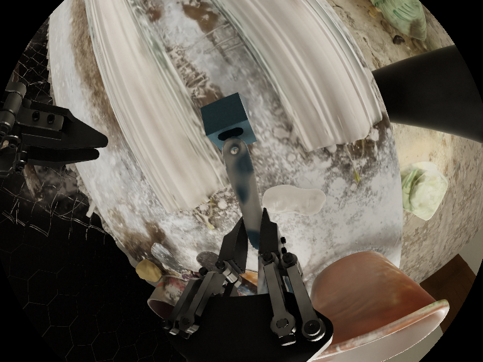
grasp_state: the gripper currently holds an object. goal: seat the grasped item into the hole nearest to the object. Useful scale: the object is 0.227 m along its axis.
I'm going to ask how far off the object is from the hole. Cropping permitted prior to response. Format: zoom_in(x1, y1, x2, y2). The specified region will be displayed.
zoom_in(160, 110, 300, 250)
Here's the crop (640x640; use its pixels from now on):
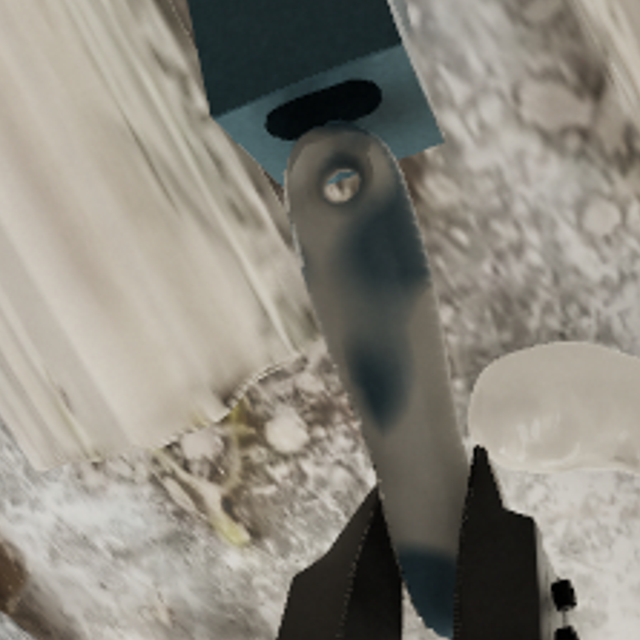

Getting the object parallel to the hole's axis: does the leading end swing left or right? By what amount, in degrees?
right, 1°

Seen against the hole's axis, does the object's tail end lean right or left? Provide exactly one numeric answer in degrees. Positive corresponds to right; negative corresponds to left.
1

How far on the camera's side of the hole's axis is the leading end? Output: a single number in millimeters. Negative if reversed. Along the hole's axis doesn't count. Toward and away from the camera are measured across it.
-2

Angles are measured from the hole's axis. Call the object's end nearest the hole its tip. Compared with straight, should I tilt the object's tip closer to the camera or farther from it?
Farther from the camera.

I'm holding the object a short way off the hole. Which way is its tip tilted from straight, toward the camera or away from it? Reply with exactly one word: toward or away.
toward

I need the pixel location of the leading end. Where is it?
x=325, y=128

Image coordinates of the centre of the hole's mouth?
x=323, y=110

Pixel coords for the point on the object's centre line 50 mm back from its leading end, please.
x=391, y=350

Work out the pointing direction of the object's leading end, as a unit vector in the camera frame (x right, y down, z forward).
[-0.28, -0.94, 0.18]

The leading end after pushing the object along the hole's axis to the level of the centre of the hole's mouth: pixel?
x=322, y=116
